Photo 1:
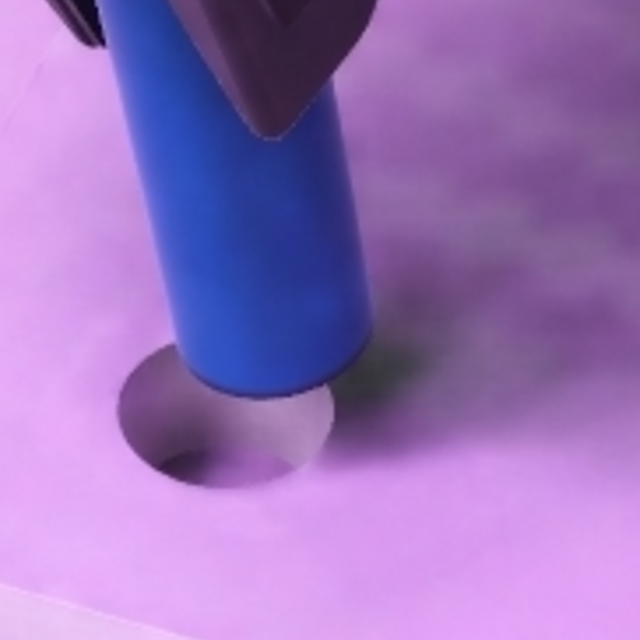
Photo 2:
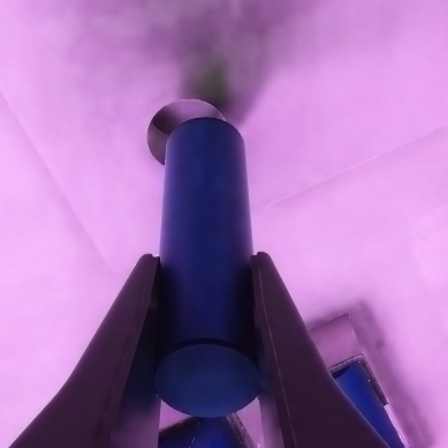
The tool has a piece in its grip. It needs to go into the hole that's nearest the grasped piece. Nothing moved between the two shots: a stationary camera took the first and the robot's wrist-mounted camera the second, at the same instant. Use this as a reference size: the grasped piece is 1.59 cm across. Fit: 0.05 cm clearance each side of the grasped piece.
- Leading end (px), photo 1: [276, 329]
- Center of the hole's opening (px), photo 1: [225, 408]
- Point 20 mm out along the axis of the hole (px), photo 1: [226, 229]
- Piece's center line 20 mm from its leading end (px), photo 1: [238, 148]
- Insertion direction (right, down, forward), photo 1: [-0.01, 0.66, 0.75]
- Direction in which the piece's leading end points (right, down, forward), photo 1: [0.14, 0.64, 0.75]
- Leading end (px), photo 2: [205, 148]
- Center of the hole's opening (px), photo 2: [187, 135]
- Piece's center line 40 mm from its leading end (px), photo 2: [206, 322]
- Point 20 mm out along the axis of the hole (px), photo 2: [195, 193]
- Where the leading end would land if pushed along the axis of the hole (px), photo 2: [201, 124]
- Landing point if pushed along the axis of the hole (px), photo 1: [274, 410]
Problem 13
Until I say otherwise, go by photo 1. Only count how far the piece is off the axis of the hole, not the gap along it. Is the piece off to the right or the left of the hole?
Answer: It's off to the right.
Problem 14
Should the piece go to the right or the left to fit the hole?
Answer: It should go to the left.
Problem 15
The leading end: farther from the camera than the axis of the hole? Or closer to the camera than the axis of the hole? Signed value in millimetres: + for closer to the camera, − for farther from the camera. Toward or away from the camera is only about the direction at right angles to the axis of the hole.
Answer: 0.2
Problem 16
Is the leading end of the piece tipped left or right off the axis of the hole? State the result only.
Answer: Right
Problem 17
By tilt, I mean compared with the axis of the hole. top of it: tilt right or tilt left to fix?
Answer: right
